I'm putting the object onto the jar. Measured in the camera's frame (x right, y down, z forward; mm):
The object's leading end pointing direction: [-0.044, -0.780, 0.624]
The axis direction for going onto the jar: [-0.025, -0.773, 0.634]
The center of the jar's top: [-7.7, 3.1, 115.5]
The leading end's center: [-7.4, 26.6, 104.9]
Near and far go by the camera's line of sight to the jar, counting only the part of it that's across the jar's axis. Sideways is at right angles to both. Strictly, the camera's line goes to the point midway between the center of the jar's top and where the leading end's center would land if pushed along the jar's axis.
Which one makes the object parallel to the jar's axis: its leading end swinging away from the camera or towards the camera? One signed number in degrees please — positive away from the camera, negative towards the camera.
1
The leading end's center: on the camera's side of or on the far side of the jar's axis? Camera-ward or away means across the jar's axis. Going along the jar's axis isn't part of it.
far side
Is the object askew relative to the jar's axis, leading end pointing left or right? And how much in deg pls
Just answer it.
1° left
